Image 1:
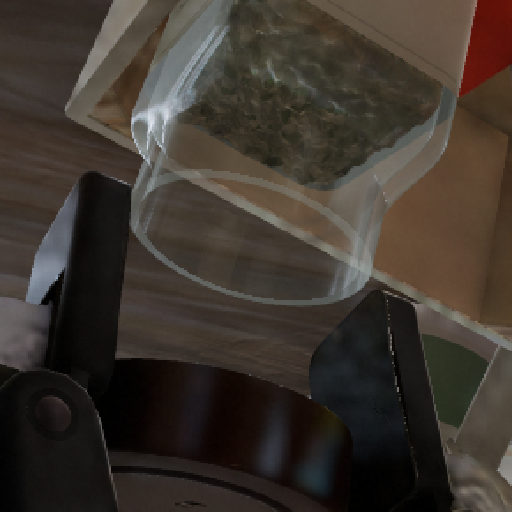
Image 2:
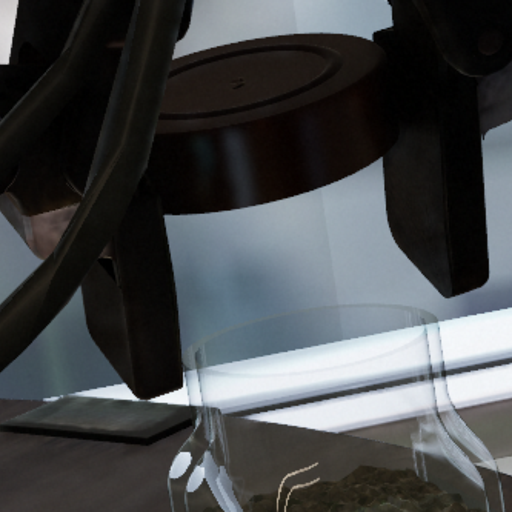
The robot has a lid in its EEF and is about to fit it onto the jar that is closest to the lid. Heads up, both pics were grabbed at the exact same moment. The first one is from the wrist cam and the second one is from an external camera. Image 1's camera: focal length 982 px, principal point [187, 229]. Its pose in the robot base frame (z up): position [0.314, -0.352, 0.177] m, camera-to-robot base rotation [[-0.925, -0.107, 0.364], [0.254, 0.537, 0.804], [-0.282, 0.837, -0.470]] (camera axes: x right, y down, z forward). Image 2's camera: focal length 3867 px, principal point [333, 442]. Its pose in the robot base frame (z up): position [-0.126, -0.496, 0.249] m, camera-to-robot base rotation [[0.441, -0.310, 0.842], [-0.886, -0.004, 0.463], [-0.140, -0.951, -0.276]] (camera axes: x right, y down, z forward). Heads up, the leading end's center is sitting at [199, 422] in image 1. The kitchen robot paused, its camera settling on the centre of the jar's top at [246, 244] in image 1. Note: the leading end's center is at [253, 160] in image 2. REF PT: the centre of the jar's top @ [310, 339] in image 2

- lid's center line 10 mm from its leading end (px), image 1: [187, 489]
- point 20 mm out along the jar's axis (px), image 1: [211, 361]
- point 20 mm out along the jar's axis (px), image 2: [290, 209]
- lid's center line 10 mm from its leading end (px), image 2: [239, 96]
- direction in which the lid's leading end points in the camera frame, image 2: [0.20, 0.91, 0.36]
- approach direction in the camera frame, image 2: [0.14, 0.95, 0.28]
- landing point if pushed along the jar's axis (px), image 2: [279, 337]
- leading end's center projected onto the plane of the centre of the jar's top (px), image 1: [247, 262]

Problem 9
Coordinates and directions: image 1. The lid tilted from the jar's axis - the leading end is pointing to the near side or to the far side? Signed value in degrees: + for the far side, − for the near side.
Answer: 2

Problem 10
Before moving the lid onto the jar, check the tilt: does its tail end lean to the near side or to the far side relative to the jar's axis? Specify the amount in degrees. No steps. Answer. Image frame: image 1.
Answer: 2 degrees to the near side

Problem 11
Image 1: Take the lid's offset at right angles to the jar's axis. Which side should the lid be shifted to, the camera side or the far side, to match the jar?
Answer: The camera side, 5.8 mm.

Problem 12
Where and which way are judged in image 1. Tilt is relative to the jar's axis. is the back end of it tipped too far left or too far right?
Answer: right

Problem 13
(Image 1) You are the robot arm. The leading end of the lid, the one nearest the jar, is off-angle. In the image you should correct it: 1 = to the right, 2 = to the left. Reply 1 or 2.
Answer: 1

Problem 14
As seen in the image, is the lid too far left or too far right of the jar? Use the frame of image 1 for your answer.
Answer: Too far right

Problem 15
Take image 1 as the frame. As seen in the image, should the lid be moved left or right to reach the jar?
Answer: Left

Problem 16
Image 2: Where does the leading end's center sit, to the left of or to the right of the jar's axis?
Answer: left

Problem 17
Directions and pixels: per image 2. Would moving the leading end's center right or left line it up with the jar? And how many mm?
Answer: 4.4 mm right

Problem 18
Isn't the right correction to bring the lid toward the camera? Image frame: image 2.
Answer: Yes

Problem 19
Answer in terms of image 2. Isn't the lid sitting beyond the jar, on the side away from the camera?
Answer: Yes

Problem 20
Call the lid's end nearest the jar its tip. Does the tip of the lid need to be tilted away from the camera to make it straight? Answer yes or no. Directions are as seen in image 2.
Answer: no

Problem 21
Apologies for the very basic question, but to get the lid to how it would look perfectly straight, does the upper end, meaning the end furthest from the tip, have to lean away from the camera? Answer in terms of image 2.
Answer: Yes
